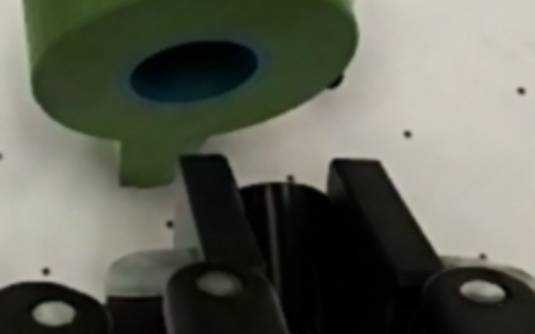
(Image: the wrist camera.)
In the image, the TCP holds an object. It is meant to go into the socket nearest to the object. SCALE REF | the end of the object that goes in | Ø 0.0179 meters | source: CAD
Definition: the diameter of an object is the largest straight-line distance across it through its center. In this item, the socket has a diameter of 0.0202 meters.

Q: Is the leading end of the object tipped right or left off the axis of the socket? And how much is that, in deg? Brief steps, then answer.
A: Leading end at (273, 201)
10 mm back along its center line: (278, 265)
If it were straight, that would be at (286, 265)
The difference has a component of 8.7 px left
At about 7.06 px/mm, that's 8.7 / 7.06 = 1.2 mm
Its back end leans asin(1.2 / 10) = 7° that way, so its leading end points right
So: 7° right

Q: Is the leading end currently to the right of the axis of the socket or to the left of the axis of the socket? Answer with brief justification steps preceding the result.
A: Leading end at (273, 201), socket at (193, 73)
Gap along the axis ≈ 22.3 mm
Pushed straight in, it lands at (246, 70)
Its miss has a component of 52.1 px right
Scale that way ≈ 6.47 px/mm
Offset = 52.1 / 6.47 = 8.1 mm
So: right

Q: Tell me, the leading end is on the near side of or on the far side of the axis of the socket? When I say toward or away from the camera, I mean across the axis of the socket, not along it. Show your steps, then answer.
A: Leading end at (273, 201), socket at (193, 73)
Gap along the axis ≈ 22.3 mm
Pushed straight in, it lands at (246, 70)
Its miss has a component of 7.5 px to the far side
Scale that way ≈ 2.89 px/mm
Offset = 7.5 / 2.89 = 2.6 mm
So: far side
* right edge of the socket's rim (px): (258, 60)
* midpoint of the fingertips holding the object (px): (273, 218)
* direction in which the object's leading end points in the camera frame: [0.04, -0.89, 0.45]
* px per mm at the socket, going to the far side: 2.9
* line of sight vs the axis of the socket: 63°
